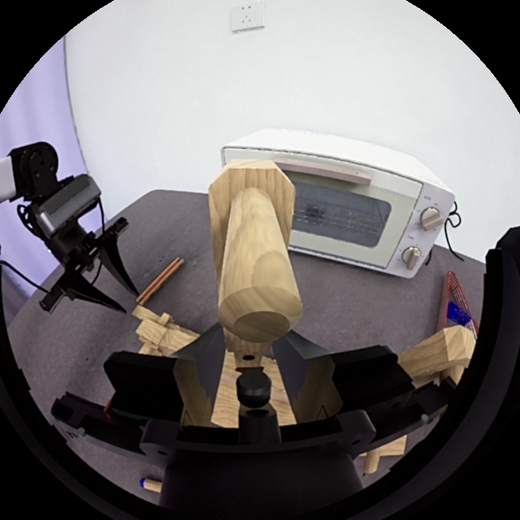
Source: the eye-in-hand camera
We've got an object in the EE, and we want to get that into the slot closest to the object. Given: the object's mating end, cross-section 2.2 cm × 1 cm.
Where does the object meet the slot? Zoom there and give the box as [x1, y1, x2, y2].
[210, 290, 310, 390]
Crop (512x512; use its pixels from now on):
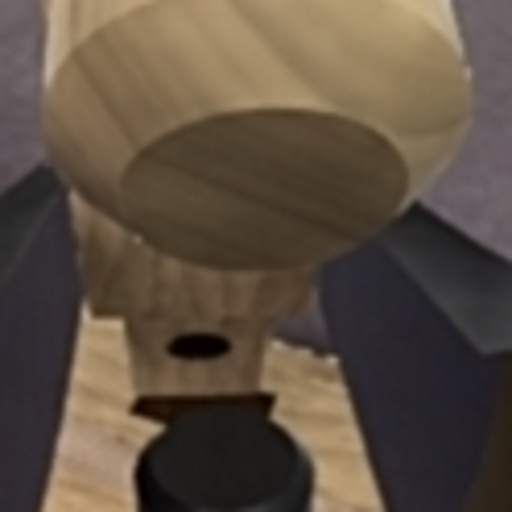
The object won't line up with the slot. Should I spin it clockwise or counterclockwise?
Spin it 22° clockwise.
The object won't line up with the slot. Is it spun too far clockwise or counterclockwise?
It's spun 22° too far counterclockwise.
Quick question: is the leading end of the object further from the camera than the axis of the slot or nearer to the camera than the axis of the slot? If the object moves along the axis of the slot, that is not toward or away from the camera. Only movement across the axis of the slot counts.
further
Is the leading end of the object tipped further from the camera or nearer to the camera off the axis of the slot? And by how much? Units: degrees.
7 degrees nearer
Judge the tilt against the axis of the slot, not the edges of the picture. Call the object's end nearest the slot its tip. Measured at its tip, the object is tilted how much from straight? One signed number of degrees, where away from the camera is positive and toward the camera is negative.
-7°
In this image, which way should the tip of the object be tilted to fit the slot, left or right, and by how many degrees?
Right, 5 degrees
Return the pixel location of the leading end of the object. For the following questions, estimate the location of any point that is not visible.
(197, 370)
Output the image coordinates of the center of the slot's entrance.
(202, 405)
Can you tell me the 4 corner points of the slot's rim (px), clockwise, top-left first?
(152, 357), (275, 396), (255, 453), (130, 412)
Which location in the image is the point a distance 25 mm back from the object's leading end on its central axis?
(198, 300)
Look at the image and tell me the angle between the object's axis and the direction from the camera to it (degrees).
25
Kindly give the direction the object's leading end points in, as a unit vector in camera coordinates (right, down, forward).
[-0.05, 0.80, 0.60]
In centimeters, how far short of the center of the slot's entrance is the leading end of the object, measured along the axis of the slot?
Hard to tell from this far: about 0.00 to 1.70 cm. A closer look would settle it.
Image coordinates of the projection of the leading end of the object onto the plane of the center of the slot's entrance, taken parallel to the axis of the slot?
(202, 390)
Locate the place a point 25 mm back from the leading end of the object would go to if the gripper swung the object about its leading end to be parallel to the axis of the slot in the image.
(187, 319)
